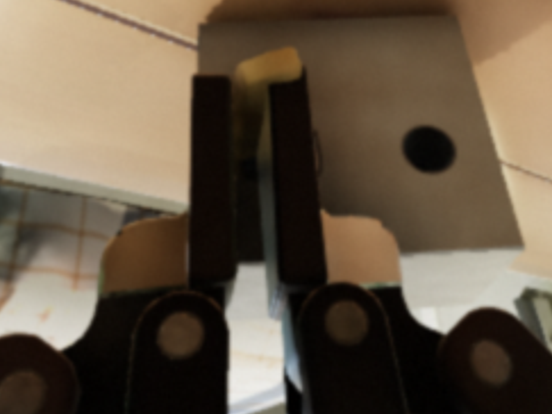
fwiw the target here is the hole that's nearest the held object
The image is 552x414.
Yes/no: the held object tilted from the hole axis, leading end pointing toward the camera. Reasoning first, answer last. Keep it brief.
Leading end at (254, 148)
20 mm back along its center line: (265, 87)
If it were straight, that would be at (252, 93)
The difference has a component of 6.2 px away from the camera
At about 4.76 px/mm, that's 6.2 / 4.76 = 1.3 mm
Its back end leans asin(1.3 / 20) = 4° that way, so its leading end points toward the camera
Final answer: Yes
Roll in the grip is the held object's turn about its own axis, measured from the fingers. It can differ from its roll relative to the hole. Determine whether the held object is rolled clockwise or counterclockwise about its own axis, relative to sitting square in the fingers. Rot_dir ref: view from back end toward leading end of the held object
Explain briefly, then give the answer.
Across its leading end, its midline runs from (230, 154) to (278, 142)
Square in the fingers, that would run from (229, 148) to (279, 148)
So it's rolled about 16° counterclockwise
Final answer: Counterclockwise
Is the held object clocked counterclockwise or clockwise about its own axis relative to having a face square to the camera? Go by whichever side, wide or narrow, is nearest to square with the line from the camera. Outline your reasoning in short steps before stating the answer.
Across its leading end, its midline runs from (230, 154) to (278, 142)
Square to the camera, that would run from (230, 144) to (279, 152)
So it's rolled about 28° counterclockwise
Final answer: Counterclockwise
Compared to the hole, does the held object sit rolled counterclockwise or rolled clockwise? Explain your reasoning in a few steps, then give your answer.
Across its leading end, its midline runs from (230, 154) to (278, 142)
Matched to the hole, that would run from (229, 148) to (279, 148)
So it's rolled about 18° counterclockwise
Final answer: Counterclockwise
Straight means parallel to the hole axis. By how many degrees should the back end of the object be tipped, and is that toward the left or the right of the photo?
7°, toward the left.
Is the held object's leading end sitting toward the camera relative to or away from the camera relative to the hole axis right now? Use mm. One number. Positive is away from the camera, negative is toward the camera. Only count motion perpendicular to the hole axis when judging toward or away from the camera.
0.9
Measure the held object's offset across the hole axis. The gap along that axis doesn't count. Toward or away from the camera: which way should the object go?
Toward the camera
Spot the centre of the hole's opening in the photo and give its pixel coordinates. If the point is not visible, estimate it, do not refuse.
(279, 156)
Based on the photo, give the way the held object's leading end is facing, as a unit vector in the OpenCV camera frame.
[-0.15, 0.63, 0.76]
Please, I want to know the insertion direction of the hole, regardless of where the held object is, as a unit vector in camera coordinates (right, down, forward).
[-0.04, 0.58, 0.81]
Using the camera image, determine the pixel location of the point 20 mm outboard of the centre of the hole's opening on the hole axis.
(280, 102)
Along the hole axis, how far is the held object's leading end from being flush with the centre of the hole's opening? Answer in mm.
1.7 mm
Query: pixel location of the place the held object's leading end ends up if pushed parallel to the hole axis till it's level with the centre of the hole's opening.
(255, 152)
